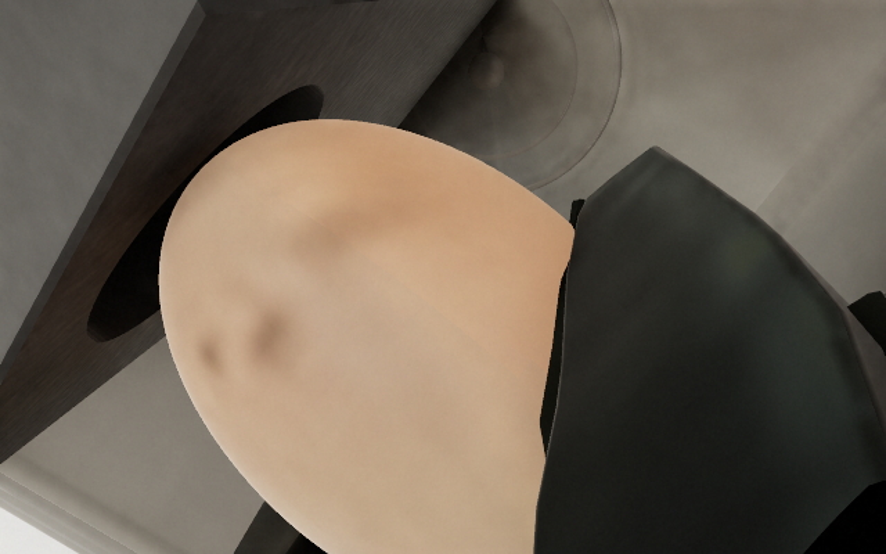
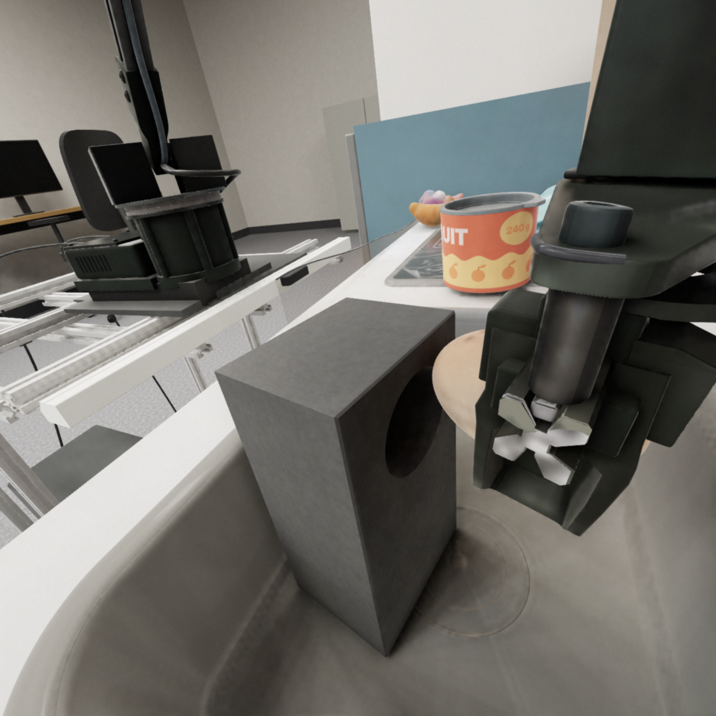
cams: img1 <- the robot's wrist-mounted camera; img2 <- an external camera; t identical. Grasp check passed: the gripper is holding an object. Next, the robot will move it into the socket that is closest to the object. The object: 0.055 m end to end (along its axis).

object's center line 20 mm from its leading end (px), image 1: (378, 325)
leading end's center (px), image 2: (438, 361)
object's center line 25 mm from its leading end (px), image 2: (517, 391)
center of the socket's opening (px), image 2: (417, 421)
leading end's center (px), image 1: (200, 172)
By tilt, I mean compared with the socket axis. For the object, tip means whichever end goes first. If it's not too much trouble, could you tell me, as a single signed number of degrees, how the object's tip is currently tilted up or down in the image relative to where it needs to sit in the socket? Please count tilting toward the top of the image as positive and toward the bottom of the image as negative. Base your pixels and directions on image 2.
+8°
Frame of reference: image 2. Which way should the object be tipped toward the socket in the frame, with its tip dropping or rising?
dropping
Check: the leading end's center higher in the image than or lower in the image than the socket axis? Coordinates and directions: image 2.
higher
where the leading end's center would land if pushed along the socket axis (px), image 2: (435, 360)
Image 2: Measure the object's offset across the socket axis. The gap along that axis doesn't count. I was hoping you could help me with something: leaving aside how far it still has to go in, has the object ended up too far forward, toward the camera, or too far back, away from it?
back
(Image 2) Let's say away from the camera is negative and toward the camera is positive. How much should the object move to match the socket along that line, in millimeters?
+1.0 mm
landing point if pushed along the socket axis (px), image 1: (189, 163)
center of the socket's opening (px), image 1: (214, 216)
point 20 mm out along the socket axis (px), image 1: (350, 332)
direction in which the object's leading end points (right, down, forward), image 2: [-0.75, -0.33, 0.57]
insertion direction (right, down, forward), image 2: [-0.79, -0.19, 0.58]
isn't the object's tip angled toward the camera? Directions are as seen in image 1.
yes
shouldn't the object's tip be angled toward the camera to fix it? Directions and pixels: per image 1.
no
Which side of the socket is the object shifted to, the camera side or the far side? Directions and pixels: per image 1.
The camera side, 20.1 mm.
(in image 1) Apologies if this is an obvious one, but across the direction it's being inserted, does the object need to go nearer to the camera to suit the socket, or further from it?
further
